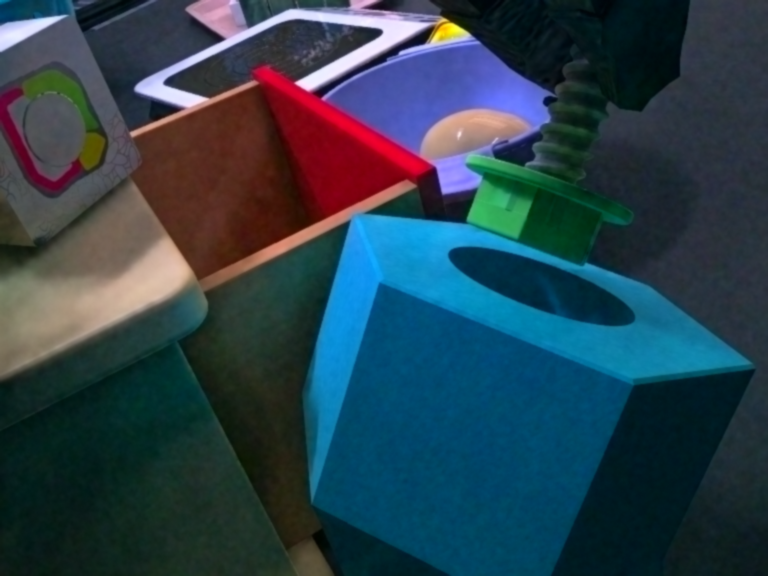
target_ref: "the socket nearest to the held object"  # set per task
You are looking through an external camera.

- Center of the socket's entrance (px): (540, 282)
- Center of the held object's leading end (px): (525, 245)
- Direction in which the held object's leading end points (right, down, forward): [-0.35, 0.93, 0.11]
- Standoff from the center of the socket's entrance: 5 mm
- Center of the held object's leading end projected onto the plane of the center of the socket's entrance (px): (517, 267)
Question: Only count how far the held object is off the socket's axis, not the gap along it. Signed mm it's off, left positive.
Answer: 5 mm
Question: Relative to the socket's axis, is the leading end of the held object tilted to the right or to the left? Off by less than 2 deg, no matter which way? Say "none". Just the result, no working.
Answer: none
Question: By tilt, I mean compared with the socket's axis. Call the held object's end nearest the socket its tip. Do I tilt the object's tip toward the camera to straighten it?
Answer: No.
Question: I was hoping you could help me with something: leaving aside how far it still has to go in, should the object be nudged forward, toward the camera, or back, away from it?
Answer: forward
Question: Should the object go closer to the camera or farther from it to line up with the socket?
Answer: Closer
